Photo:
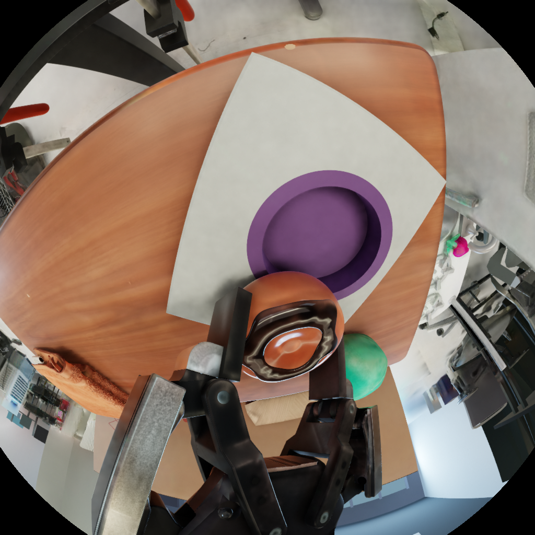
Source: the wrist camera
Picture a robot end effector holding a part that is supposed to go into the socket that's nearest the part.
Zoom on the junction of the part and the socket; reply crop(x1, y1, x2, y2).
crop(70, 120, 400, 450)
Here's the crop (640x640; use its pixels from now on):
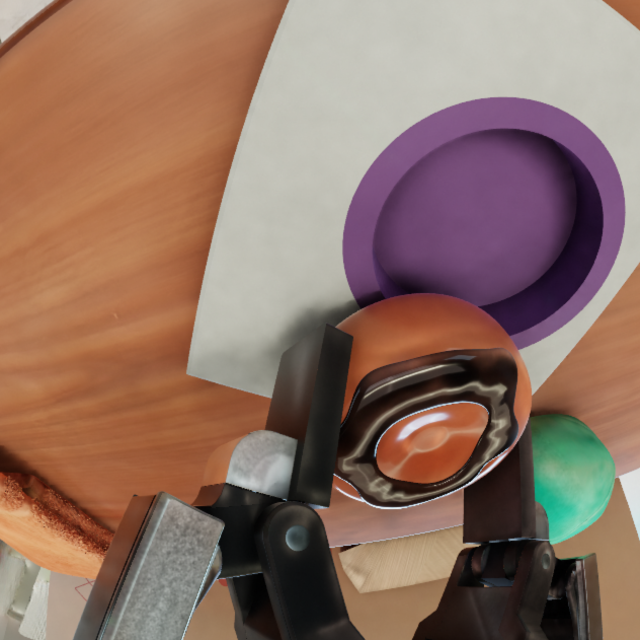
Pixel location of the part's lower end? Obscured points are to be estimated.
[404, 381]
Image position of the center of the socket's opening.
[495, 249]
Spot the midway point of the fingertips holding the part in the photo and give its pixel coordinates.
[422, 373]
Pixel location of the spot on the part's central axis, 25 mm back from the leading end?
[433, 446]
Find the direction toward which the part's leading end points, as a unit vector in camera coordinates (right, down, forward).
[-0.23, -0.46, 0.86]
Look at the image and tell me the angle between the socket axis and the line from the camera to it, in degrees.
35 deg
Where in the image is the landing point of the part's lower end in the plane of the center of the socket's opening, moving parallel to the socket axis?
[402, 362]
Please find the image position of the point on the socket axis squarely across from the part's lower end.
[504, 265]
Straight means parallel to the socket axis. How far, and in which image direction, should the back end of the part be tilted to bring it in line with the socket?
11° to the left
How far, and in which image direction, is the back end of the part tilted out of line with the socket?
11° to the right
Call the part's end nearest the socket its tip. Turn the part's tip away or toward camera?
toward
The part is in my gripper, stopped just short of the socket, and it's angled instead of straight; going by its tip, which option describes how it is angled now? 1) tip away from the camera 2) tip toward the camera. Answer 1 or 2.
1
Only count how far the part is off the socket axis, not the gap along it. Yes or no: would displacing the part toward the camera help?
Yes
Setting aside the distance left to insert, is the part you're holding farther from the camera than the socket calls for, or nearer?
Farther
